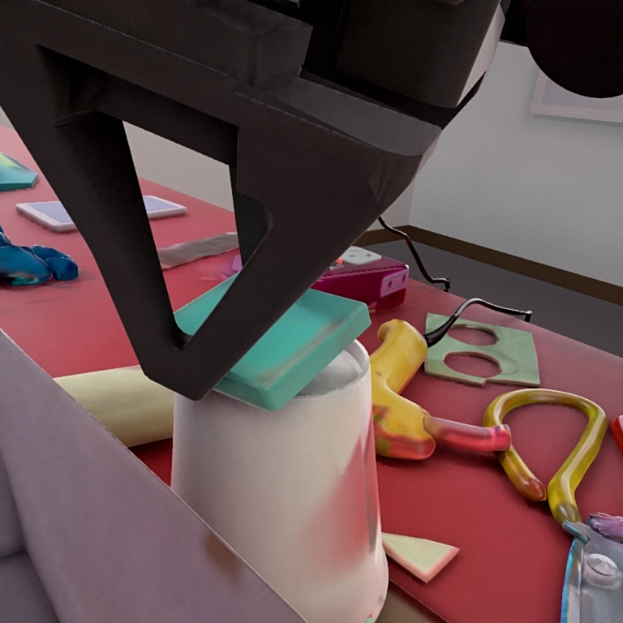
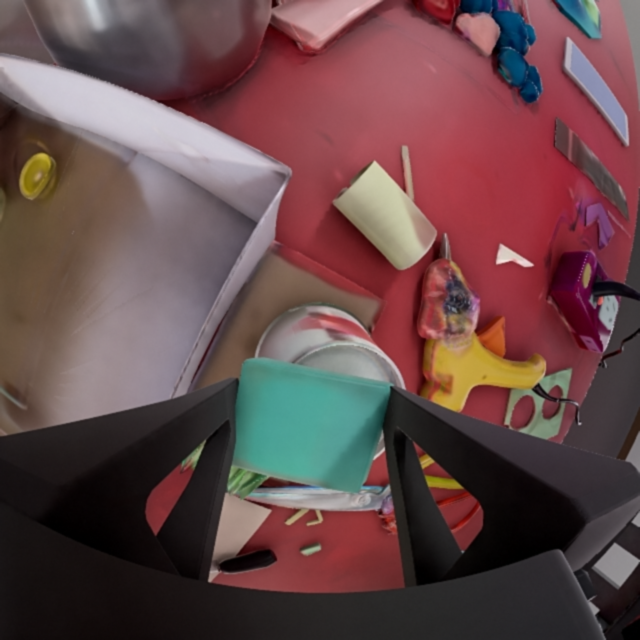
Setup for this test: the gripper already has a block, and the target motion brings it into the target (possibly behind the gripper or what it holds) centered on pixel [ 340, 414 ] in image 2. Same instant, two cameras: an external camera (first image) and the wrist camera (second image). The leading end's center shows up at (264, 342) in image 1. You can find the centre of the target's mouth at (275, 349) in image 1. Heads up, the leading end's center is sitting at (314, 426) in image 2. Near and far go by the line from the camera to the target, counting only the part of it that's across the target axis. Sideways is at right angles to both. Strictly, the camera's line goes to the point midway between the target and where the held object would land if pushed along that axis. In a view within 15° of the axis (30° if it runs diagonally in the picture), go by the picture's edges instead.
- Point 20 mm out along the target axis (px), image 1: (279, 281)
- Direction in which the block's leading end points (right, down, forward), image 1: [-0.02, 0.86, 0.51]
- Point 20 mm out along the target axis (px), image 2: (357, 439)
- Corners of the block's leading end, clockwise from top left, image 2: (256, 354), (395, 382), (364, 482), (239, 460)
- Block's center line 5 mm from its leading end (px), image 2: (314, 432)
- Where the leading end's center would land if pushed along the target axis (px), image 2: (311, 418)
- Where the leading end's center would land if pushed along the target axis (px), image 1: (262, 366)

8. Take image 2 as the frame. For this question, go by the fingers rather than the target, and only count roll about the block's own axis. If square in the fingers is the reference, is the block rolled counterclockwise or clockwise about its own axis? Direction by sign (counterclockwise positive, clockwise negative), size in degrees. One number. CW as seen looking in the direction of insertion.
-9

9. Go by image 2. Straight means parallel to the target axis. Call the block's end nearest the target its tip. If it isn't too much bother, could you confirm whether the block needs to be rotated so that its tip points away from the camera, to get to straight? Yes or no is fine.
No

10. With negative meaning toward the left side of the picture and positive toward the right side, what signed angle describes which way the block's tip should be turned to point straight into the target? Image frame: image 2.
-8°

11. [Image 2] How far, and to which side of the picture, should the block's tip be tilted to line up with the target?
8° to the left

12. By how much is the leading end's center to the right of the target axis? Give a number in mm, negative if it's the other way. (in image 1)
-3

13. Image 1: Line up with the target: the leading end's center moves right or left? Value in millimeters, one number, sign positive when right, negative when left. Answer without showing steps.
3

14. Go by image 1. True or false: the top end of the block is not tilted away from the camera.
True

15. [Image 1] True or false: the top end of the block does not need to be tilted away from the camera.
False
